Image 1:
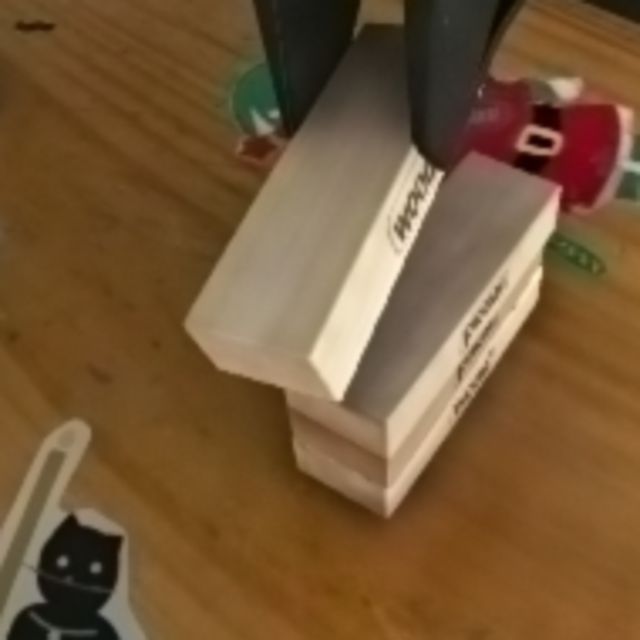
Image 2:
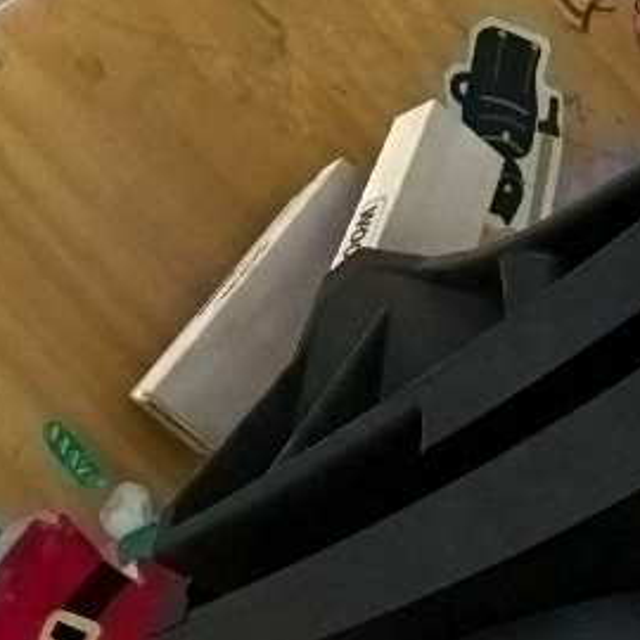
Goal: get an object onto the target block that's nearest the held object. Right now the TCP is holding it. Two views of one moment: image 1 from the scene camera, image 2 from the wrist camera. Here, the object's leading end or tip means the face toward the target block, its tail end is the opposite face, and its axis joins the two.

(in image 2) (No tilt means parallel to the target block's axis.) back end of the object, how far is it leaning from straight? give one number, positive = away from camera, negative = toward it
+16°
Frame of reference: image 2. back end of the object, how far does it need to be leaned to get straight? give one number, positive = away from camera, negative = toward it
-16°
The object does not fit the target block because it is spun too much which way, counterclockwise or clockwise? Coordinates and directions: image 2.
counterclockwise
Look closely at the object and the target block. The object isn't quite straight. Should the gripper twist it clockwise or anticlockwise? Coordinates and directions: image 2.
clockwise
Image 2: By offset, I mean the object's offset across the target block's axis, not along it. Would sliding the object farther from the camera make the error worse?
Yes
